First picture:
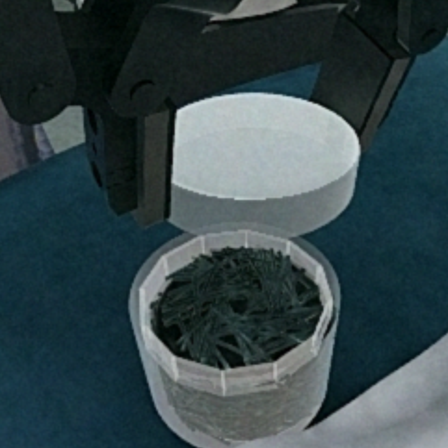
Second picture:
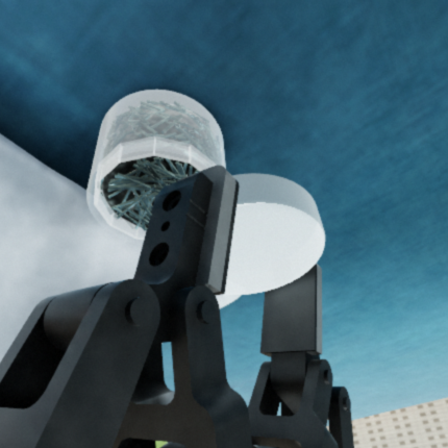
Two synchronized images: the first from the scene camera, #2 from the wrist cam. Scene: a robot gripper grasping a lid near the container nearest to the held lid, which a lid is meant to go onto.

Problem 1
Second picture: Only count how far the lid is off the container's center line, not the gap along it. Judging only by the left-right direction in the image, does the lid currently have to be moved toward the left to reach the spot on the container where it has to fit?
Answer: Yes
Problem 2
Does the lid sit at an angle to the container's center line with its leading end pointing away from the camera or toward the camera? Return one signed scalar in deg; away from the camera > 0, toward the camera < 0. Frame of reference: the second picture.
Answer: 0.0
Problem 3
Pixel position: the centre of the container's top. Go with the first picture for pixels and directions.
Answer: [234, 293]
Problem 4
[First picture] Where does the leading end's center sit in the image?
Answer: [251, 176]
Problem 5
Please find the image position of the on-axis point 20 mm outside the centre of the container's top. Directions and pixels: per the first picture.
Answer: [232, 231]
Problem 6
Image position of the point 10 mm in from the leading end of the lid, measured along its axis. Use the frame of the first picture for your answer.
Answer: [252, 144]
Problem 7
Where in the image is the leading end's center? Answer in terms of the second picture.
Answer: [244, 229]
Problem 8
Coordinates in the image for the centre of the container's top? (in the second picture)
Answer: [160, 203]
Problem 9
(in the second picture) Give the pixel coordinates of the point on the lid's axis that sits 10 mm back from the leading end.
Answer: [247, 251]
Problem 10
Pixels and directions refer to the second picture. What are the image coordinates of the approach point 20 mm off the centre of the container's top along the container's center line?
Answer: [158, 246]
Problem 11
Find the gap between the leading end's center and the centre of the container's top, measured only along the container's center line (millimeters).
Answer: 13 mm
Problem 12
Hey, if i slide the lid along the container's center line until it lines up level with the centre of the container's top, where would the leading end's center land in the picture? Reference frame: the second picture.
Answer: [241, 203]
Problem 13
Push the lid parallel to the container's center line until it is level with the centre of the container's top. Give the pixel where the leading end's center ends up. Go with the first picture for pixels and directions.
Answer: [250, 214]
